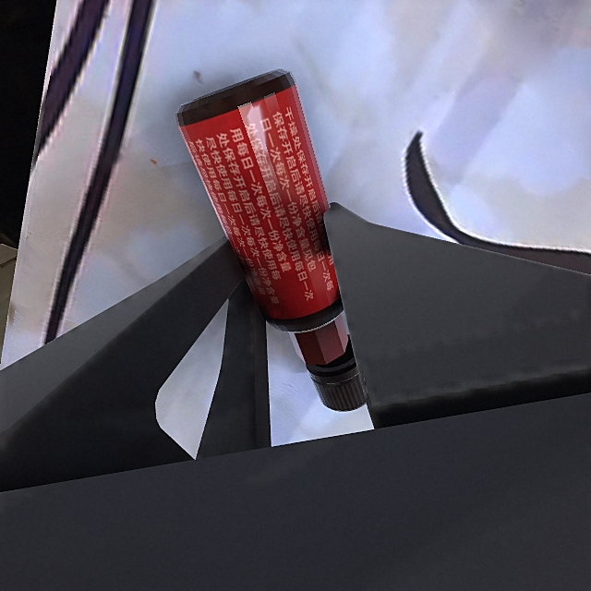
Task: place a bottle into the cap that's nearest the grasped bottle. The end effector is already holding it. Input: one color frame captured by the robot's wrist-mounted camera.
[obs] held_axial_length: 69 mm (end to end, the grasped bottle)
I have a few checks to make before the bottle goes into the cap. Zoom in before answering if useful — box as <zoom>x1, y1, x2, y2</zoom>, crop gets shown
<zoom>170, 160, 450, 440</zoom>
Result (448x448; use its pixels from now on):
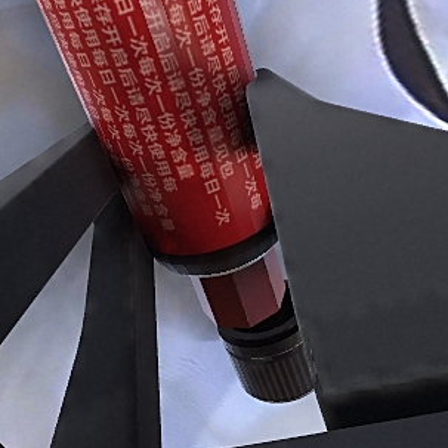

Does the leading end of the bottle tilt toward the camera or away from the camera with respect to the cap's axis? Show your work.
If it were straight, the bottle would be seen about 57° from end-on
It's seen about 51° from end-on
Its back end leans 57 - 51 = 6° toward the camera, so its leading end points away from the camera
So: away

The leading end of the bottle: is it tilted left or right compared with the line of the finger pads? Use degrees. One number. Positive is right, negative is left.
0

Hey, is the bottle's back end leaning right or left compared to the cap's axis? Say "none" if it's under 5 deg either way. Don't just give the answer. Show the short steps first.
Leading end at (244, 299)
50 mm back along its center line: (150, 30)
If it were straight, that would be at (139, 27)
The difference has a component of 9.0 px right
At about 7.06 px/mm, that's 9.0 / 7.06 = 1.3 mm
Its back end leans asin(1.3 / 50) = 1° that way, so its leading end points left
So: none

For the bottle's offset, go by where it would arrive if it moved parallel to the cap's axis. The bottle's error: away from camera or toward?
Toward the camera.

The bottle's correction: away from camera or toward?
Away from the camera.

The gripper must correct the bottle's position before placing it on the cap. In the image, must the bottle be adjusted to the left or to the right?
To the right

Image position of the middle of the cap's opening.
(263, 307)

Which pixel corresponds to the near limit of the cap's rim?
(272, 330)

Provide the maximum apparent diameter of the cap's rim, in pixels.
78

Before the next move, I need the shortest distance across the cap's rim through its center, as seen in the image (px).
45

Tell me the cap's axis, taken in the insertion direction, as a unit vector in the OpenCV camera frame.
[0.33, 0.84, 0.42]

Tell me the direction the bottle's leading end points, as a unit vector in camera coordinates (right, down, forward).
[0.30, 0.81, 0.51]

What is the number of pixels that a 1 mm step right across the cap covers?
5.2

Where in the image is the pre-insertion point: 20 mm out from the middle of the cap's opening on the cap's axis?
(231, 220)

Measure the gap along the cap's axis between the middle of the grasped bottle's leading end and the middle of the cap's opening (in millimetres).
7.7

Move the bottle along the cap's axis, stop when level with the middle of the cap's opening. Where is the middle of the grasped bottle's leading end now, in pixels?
(257, 331)

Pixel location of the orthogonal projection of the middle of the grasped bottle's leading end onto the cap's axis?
(251, 276)
